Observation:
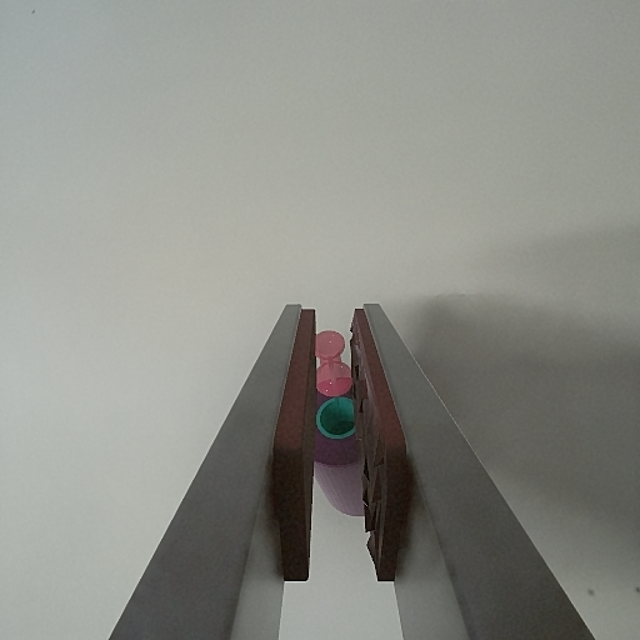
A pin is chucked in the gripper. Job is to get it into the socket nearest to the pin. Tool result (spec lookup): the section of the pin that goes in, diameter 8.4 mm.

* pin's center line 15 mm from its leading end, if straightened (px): [326, 368]
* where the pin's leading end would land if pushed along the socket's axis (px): [338, 407]
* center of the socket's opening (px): [338, 416]

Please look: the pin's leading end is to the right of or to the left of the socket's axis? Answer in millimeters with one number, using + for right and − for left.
1
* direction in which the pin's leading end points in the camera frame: [0.13, 0.72, 0.69]
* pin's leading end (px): [338, 405]
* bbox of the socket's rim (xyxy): [319, 400, 358, 435]
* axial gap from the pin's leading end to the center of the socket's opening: 1 mm

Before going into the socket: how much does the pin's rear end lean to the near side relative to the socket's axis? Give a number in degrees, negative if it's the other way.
1
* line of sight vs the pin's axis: 32 degrees

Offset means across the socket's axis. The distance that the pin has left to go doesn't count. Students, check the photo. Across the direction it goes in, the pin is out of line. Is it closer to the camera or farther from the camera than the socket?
Farther
